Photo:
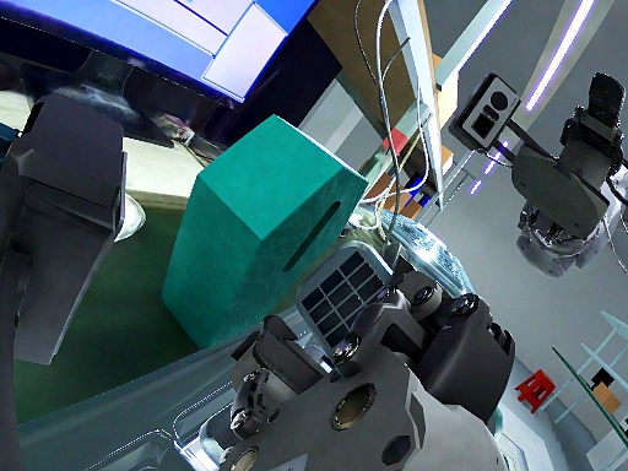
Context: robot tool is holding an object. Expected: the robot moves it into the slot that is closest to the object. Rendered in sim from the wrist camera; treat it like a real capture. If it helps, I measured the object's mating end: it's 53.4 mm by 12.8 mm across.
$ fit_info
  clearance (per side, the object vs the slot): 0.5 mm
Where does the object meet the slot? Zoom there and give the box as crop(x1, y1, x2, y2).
crop(220, 170, 390, 340)
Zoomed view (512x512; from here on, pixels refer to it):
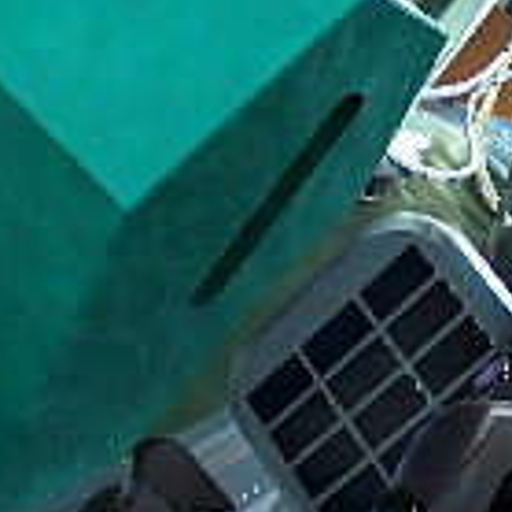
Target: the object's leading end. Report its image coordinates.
[314, 285]
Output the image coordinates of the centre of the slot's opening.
[273, 205]
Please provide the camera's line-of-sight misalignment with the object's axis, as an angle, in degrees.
67°
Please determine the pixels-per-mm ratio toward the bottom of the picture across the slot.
5.2
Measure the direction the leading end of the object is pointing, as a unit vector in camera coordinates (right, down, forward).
[-0.52, -0.71, 0.48]
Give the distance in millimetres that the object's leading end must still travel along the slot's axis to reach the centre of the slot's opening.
17.6 mm
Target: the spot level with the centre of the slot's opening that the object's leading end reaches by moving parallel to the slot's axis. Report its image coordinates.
[247, 222]
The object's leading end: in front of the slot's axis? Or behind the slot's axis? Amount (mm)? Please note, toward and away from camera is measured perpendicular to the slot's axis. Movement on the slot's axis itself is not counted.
Can't tell exactly from this view: somewhere between 11.0 mm in front and 1.0 mm in front. A closer look or another angle would help.
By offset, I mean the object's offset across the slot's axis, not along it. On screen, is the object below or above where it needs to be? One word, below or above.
below
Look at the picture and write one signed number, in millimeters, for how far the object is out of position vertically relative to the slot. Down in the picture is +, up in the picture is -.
+5.8 mm
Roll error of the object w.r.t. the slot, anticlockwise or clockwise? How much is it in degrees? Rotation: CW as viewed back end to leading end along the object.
clockwise, 3°
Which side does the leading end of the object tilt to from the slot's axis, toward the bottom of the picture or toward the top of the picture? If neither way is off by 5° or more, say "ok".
up
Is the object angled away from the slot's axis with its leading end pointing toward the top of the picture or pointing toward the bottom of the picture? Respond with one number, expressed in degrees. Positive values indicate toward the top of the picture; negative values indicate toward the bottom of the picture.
10
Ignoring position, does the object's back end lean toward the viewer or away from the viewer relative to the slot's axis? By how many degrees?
toward, 12°
